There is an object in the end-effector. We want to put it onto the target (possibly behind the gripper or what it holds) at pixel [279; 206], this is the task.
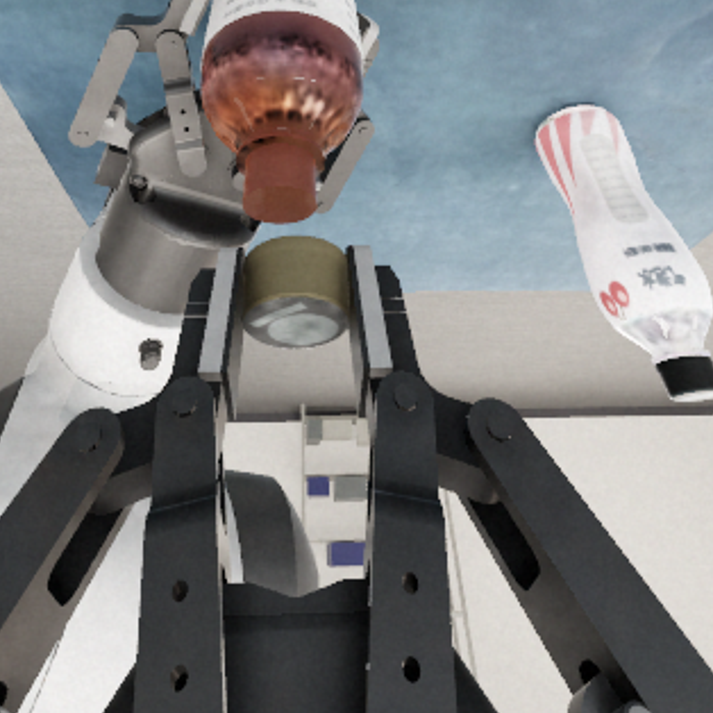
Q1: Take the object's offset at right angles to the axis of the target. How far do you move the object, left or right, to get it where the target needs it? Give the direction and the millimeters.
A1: 5 mm left
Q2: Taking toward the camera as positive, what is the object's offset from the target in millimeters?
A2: 6 mm
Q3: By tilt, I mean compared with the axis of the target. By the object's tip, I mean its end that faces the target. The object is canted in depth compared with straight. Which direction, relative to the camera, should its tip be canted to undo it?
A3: Toward the camera
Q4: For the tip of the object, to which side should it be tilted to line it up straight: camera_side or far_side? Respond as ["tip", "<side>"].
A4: ["tip", "camera_side"]
